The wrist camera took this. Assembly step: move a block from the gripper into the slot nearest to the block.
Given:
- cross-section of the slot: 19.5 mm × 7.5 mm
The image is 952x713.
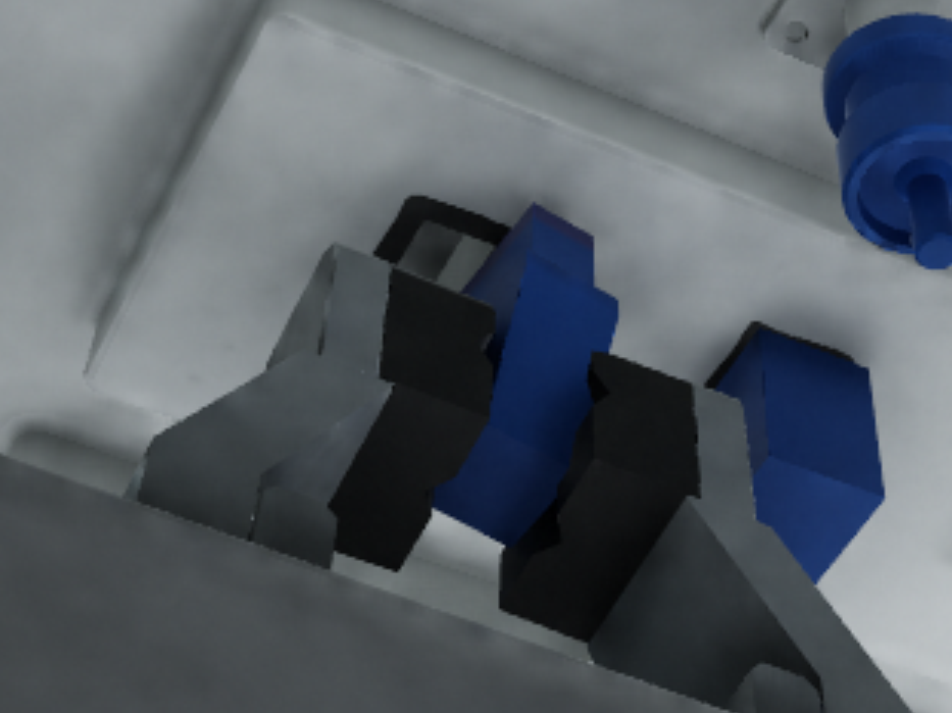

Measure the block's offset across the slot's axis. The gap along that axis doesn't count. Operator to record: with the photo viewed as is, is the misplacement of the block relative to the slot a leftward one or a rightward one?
Rightward

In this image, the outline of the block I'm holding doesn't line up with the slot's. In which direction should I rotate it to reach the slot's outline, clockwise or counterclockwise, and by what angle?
Counterclockwise, 8°.

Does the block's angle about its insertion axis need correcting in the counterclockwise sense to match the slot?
Yes.

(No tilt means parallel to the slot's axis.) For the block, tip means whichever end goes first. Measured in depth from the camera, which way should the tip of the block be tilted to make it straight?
Toward the camera

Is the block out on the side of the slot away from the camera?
No

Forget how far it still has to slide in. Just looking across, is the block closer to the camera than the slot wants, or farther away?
closer

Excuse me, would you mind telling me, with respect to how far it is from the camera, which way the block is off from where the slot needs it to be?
Too near the camera
